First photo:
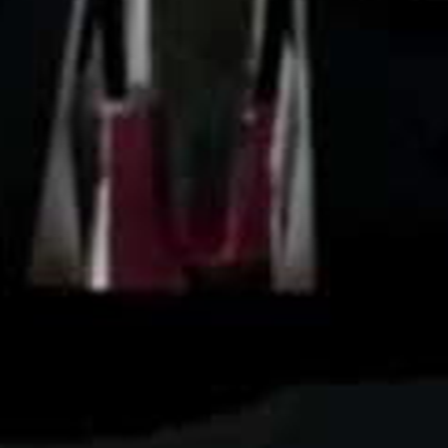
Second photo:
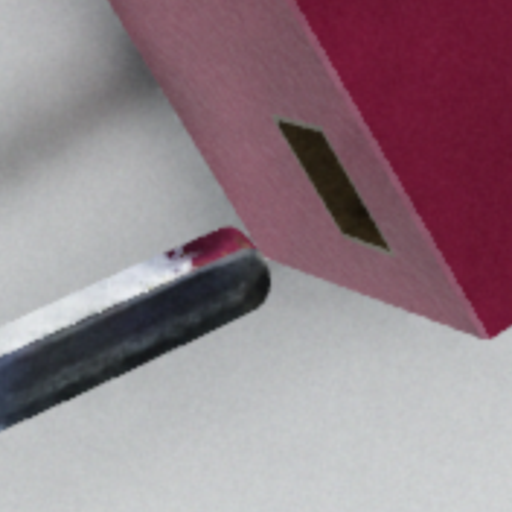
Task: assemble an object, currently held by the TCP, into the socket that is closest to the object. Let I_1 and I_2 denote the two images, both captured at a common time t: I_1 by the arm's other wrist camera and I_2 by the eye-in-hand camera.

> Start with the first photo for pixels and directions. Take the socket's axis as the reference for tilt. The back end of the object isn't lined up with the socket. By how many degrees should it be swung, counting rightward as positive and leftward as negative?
-9°
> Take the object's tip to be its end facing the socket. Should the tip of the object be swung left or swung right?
It should be swung right.
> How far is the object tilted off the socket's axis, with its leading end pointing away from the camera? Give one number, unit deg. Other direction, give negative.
-3
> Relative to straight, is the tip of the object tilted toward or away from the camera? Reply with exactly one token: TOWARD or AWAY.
TOWARD
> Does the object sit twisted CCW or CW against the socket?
It sits twisted 23° CW.
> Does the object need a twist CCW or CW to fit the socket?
It needs a 23° twist CCW.
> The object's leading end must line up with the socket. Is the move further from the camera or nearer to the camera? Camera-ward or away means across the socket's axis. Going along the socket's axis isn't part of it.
nearer
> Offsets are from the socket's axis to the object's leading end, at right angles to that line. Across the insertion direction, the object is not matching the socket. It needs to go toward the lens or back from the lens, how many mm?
Toward the lens, 3.4 mm.
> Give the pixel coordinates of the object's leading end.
[198, 245]
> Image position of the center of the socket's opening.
[236, 288]
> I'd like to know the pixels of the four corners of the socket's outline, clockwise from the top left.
[176, 265], [295, 254], [298, 312], [177, 323]
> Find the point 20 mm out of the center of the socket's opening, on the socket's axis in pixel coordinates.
[223, 229]
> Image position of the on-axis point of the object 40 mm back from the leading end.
[209, 66]
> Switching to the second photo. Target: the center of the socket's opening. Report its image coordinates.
[331, 184]
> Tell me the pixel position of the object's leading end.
[259, 259]
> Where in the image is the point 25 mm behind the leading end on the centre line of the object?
[48, 356]
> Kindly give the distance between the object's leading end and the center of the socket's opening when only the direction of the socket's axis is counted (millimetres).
9.6 mm
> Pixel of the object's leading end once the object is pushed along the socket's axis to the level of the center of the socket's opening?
[334, 209]
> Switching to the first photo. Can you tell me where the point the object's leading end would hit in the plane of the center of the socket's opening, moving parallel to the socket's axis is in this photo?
[206, 272]
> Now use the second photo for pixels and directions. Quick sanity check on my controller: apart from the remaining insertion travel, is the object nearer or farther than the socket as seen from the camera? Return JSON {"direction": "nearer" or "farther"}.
{"direction": "farther"}
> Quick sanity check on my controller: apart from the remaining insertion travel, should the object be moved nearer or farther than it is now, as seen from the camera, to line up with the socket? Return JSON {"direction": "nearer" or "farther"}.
{"direction": "nearer"}
